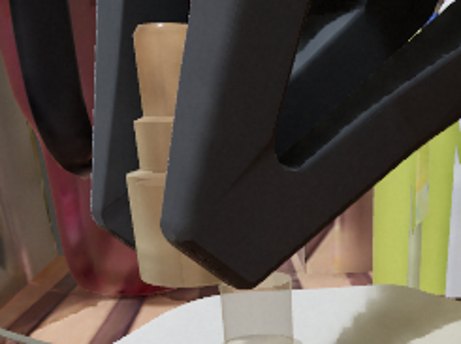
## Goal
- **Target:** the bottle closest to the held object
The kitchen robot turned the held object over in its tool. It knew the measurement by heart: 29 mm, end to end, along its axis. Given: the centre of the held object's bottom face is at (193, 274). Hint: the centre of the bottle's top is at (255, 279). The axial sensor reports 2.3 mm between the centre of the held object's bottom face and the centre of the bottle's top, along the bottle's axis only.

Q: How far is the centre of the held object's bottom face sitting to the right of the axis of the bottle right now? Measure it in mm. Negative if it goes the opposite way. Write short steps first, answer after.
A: Leading end at (193, 274), bottle at (255, 279)
Gap along the axis ≈ 2.3 mm
Pushed straight on, it lands at (195, 291)
Its miss has a component of 60.3 px to the left
Scale that way ≈ 7.12 px/mm
Offset = 60.3 / 7.12 = 8.5 mm
Answer: -8.5

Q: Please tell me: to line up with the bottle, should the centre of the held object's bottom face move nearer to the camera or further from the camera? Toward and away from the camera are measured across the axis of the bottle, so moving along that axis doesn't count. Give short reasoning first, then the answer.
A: Leading end at (193, 274), bottle at (255, 279)
Gap along the axis ≈ 2.3 mm
Pushed straight on, it lands at (195, 291)
Its miss has a component of 9.2 px nearer to the camera
Scale that way ≈ 1.83 px/mm
Offset = 9.2 / 1.83 = 5.0 mm
Answer: further

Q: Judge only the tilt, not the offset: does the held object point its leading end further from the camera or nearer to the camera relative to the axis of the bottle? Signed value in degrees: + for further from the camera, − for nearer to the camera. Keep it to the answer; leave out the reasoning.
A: -1
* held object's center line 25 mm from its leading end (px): (171, 65)
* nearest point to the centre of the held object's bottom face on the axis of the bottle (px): (254, 263)
